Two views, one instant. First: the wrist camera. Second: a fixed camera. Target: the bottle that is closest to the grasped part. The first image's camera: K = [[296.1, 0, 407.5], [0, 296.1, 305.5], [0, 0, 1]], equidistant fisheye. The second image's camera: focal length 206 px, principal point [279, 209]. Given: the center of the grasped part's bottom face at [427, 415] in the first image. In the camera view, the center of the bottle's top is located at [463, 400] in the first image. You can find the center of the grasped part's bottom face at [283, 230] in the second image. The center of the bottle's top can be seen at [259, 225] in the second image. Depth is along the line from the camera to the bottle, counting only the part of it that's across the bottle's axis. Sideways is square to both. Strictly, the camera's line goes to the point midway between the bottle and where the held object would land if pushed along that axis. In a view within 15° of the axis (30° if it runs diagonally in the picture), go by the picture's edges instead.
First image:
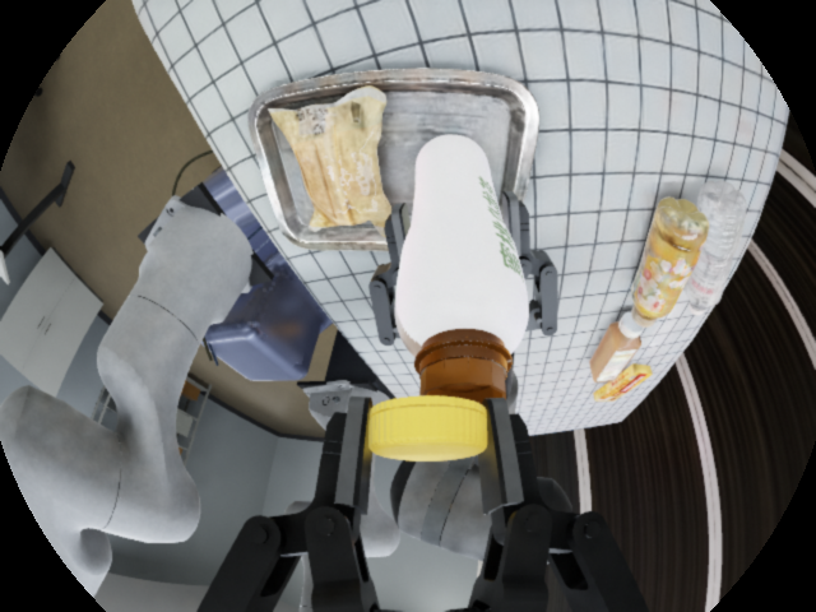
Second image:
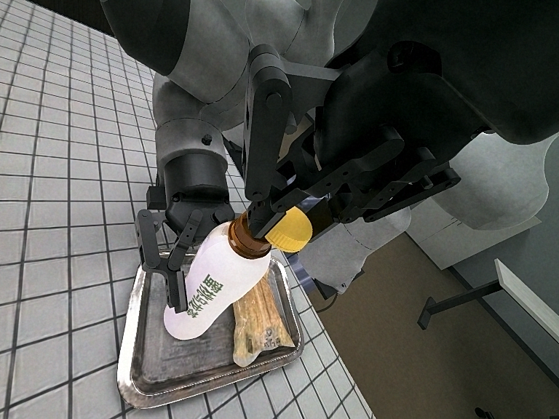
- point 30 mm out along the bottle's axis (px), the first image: [462, 477]
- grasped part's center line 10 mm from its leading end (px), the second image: [289, 222]
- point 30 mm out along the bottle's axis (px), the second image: [279, 201]
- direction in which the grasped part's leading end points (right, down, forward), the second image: [-0.47, 0.66, 0.59]
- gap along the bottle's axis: 9.8 mm
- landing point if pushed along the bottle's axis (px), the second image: [276, 237]
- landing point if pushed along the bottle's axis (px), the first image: [429, 389]

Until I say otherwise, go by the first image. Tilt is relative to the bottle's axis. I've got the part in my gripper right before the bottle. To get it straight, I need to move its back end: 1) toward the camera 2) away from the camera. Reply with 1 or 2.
1

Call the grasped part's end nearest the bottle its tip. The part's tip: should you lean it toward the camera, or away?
away

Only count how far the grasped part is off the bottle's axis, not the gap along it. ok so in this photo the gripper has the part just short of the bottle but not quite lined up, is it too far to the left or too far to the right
too far to the left

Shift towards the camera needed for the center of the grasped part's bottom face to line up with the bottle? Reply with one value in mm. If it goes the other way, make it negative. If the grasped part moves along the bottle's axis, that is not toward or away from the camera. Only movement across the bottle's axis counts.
-11.1

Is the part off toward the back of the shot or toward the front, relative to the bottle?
Toward the front
